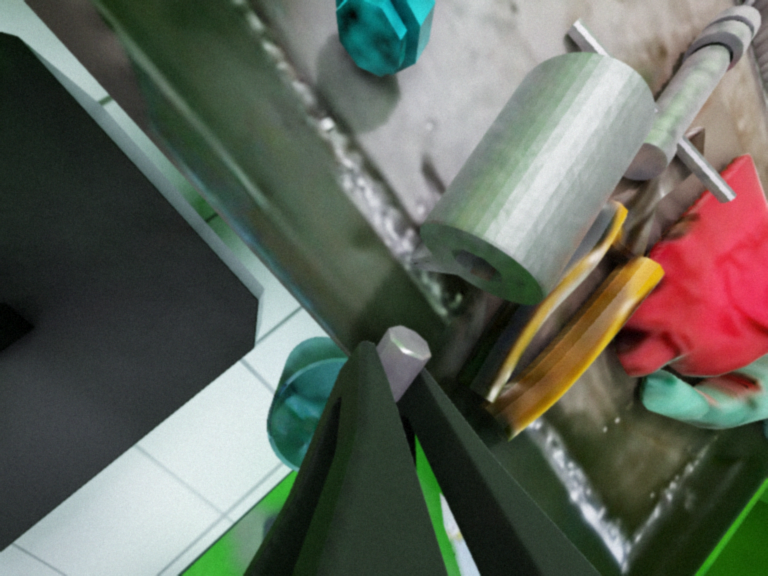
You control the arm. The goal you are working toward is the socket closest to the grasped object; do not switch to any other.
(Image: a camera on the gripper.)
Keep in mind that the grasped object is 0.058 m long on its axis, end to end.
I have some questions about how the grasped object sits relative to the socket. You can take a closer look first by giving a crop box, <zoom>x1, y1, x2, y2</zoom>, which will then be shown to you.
<zoom>340, 180, 600, 440</zoom>
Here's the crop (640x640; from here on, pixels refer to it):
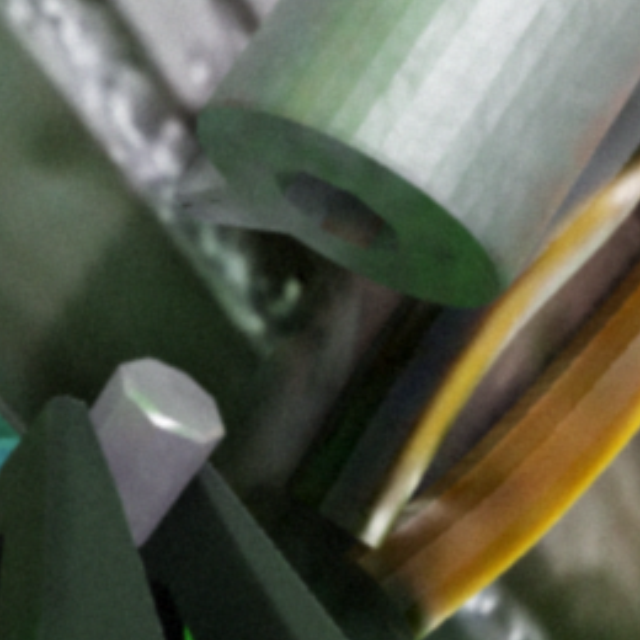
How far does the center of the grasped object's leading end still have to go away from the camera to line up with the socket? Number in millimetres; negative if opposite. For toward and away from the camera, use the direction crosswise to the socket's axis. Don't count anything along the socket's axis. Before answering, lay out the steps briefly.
Leading end at (175, 393), socket at (335, 212)
Gap along the axis ≈ 24.5 mm
Pushed straight in, it lands at (309, 194)
Its miss has a component of 1.8 px towards the camera
Scale that way ≈ 3.09 px/mm
Offset = 1.8 / 3.09 = 0.6 mm
Final answer: 0.6
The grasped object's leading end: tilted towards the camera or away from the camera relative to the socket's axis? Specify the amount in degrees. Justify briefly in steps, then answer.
If it were straight, the grasped object would be seen about 89° from end-on
It's seen about 116° from end-on
Its rear end leans 116 - 89 = 27° away from the camera, so its leading end points towards the camera
Final answer: Towards, 27°
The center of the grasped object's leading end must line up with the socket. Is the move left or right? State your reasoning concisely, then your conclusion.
Leading end at (175, 393), socket at (335, 212)
Gap along the axis ≈ 24.5 mm
Pushed straight in, it lands at (309, 194)
Its miss has a component of 32.1 px left
Scale that way ≈ 9.94 px/mm
Offset = 32.1 / 9.94 = 3.2 mm
Final answer: Right
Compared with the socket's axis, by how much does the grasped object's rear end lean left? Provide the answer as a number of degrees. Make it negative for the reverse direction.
1
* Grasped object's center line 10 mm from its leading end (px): (126, 465)
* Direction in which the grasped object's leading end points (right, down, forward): [0.48, -0.80, -0.35]
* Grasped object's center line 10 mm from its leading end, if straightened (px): (118, 478)
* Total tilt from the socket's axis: 26°
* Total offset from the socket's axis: 3.3 mm
